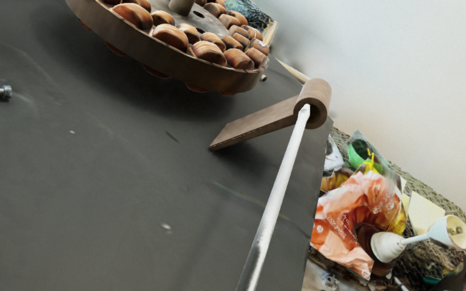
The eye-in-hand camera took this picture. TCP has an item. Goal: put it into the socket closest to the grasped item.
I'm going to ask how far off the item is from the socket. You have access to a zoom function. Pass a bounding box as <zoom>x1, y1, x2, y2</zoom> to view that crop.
<zoom>270, 50, 370, 150</zoom>
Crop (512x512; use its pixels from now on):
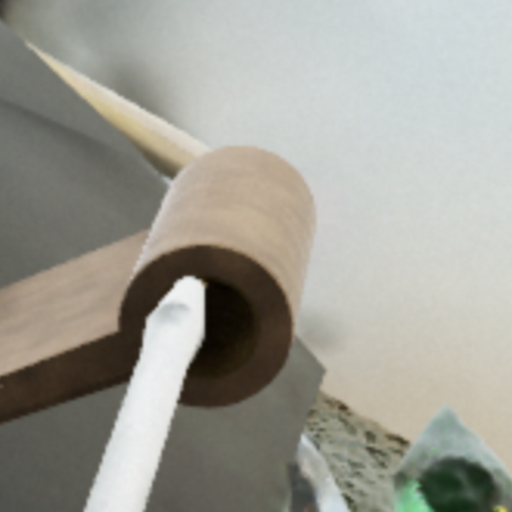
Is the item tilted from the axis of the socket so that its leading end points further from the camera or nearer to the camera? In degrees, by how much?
Nearer, 1°
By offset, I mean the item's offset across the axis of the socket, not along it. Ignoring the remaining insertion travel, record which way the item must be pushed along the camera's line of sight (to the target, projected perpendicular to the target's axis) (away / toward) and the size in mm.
Away, 6.2 mm
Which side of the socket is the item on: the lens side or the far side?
the lens side
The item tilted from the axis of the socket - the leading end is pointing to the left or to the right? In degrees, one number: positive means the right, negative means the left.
0
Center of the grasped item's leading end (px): (189, 291)
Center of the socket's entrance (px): (204, 327)
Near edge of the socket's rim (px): (220, 281)
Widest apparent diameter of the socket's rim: 103 px
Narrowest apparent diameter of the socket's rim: 95 px
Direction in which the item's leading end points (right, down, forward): [0.26, -0.41, 0.88]
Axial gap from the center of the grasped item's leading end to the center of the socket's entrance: 8.3 mm
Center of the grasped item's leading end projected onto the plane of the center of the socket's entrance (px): (197, 266)
